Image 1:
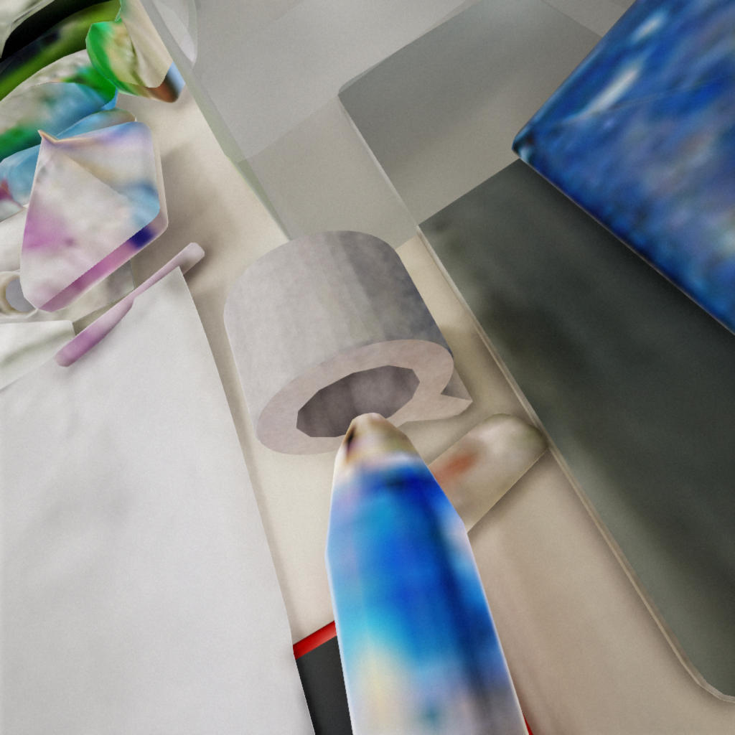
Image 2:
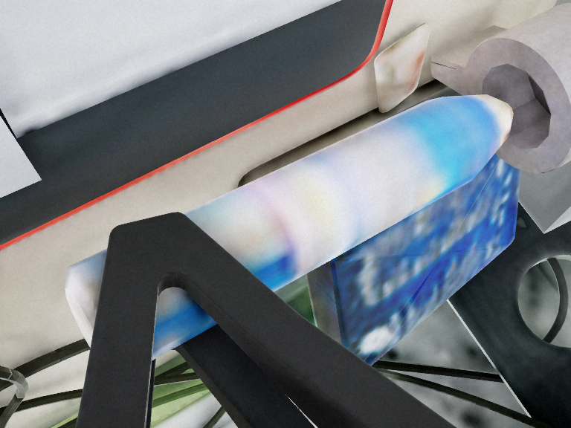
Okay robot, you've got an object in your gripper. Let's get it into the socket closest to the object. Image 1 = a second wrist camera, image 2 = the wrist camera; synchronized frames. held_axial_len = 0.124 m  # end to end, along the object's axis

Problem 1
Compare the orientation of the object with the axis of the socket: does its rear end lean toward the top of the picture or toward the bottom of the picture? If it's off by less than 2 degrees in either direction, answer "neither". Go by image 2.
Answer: neither
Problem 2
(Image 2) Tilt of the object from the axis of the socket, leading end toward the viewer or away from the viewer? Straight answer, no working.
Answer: Away
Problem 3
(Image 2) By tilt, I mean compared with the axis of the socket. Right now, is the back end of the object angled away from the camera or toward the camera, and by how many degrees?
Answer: Toward the camera, 8.3 degrees
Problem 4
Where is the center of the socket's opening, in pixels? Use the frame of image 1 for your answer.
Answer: (359, 404)
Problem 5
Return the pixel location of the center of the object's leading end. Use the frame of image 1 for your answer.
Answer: (366, 419)
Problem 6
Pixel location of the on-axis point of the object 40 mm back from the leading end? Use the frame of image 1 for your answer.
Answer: (422, 659)
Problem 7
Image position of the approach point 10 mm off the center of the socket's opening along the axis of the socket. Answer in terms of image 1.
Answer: (377, 450)
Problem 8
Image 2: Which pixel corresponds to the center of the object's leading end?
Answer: (504, 112)
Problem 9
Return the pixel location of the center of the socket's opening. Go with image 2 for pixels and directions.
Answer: (514, 107)
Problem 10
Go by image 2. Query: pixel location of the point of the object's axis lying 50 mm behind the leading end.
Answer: (370, 181)
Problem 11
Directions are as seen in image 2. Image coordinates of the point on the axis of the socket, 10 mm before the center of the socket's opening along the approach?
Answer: (487, 121)
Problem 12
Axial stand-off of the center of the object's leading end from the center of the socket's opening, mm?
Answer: 3.5 mm
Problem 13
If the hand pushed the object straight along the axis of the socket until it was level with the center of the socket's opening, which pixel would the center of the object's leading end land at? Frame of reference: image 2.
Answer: (513, 107)
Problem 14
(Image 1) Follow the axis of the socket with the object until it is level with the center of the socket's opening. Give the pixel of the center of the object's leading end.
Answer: (360, 404)
